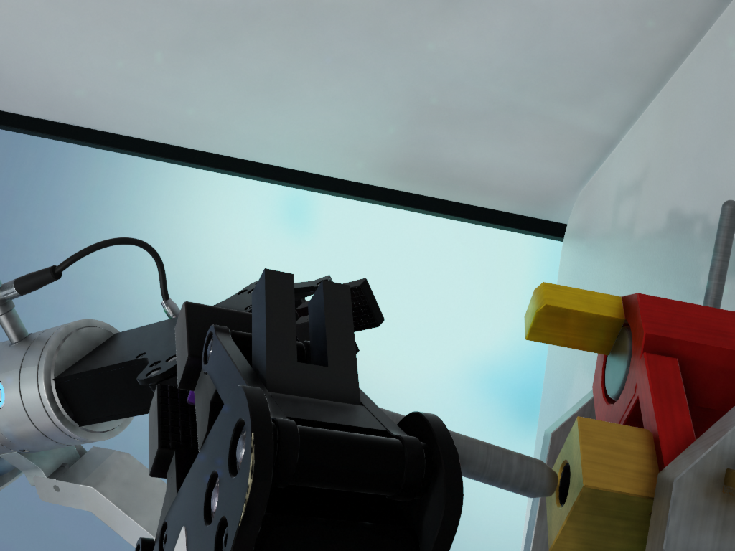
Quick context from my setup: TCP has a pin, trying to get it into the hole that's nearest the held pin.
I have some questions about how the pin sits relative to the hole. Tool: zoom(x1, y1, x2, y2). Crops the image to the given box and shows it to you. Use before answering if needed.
zoom(440, 371, 620, 551)
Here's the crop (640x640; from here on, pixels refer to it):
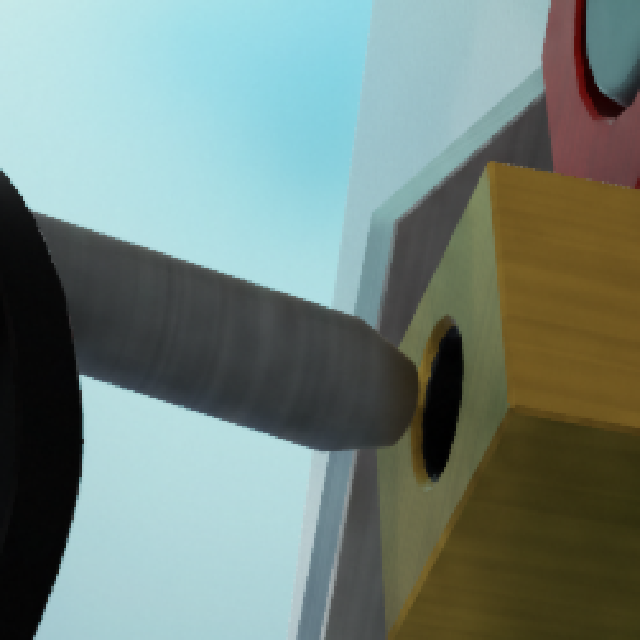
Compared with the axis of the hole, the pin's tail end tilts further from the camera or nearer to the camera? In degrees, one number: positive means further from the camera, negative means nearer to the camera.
-9
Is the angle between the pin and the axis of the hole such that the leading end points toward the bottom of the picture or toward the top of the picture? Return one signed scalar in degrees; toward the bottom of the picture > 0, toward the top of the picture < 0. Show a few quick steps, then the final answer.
Leading end at (401, 404)
10 mm back along its center line: (243, 353)
If it were straight, that would be at (232, 370)
The difference has a component of 19.3 px toward the top of the picture
At about 17.66 px/mm, that's 19.3 / 17.66 = 1.1 mm
Its tail end leans asin(1.1 / 10) = 6° that way, so its leading end points toward the bottom of the picture
=> 6
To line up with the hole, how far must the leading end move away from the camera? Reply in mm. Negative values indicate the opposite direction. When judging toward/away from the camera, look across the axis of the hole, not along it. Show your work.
Leading end at (401, 404), hole at (438, 403)
Gap along the axis ≈ 3.2 mm
Pushed straight in, it lands at (455, 415)
Its miss has a component of 19.1 px nearer to the camera
Scale that way ≈ 4.53 px/mm
Offset = 19.1 / 4.53 = 4.2 mm
=> 4.2
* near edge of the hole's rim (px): (458, 407)
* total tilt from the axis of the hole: 11 deg
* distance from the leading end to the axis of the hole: 4.2 mm
